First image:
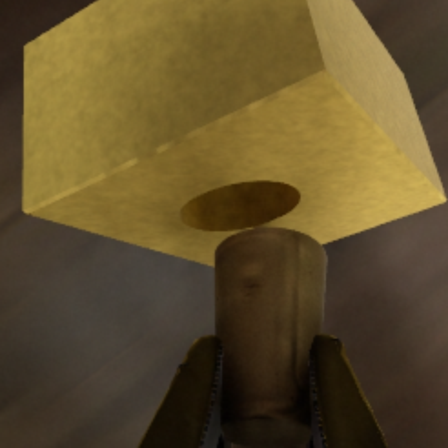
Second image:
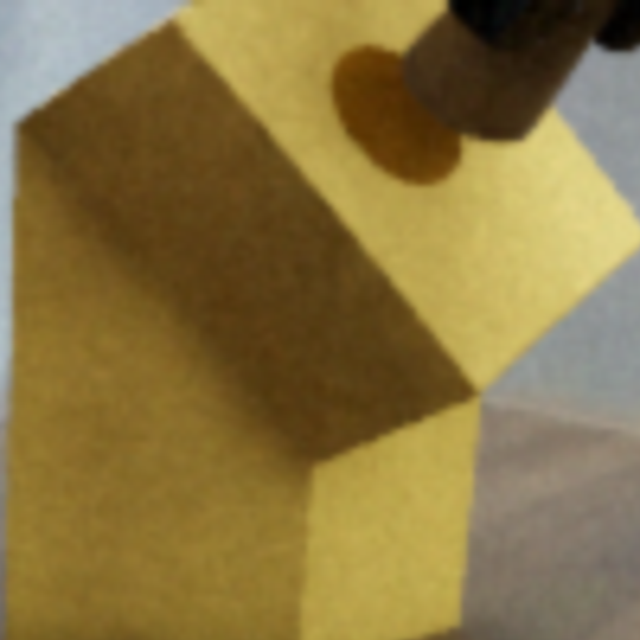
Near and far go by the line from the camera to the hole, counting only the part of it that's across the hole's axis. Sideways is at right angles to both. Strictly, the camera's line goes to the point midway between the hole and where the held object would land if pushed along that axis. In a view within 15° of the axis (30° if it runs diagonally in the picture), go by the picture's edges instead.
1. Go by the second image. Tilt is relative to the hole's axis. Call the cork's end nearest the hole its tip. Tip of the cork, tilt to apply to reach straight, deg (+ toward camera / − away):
4.8°

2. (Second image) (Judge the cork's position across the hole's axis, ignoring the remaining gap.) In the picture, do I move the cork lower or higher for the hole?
Move it higher in the picture.

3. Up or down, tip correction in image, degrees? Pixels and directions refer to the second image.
Up 18.2°

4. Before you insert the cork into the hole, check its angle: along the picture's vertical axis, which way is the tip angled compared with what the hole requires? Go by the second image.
Down

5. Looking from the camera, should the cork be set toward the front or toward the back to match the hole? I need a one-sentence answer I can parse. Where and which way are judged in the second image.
It should be set toward the front.

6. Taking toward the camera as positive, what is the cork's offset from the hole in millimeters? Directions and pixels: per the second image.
-3.6 mm

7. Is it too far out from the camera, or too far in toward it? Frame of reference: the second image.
Too far out from the camera, 3.6 mm.
